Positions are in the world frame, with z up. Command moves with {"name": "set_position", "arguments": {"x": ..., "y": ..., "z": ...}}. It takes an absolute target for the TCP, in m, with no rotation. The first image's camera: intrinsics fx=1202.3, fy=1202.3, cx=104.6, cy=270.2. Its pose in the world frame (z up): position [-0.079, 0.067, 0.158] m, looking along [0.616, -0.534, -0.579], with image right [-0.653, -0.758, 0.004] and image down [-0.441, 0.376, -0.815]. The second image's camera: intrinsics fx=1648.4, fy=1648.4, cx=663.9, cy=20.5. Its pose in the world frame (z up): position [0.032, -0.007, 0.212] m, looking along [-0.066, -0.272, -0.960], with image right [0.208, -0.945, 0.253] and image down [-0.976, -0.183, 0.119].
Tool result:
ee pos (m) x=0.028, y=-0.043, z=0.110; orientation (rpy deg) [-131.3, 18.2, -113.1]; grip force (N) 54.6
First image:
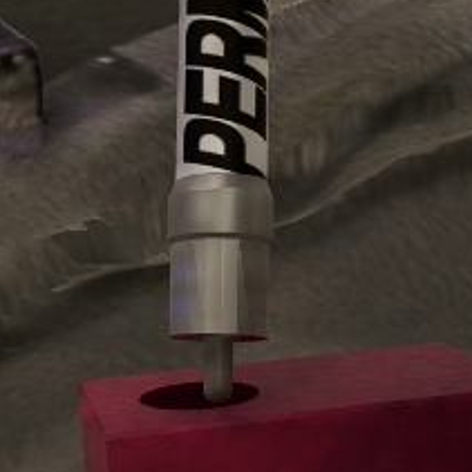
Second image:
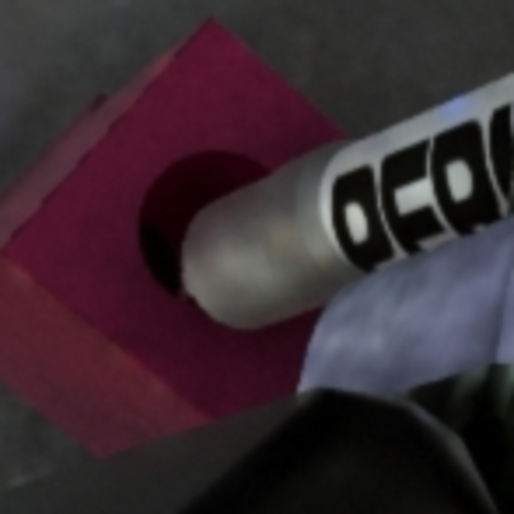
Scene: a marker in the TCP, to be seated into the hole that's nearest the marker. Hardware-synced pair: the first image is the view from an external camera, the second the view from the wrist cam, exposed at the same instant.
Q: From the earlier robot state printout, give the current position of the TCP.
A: x=0.028, y=-0.043, z=0.110
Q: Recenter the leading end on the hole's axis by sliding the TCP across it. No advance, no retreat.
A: {"name": "set_position", "arguments": {"x": 0.032, "y": -0.044, "z": 0.107}}
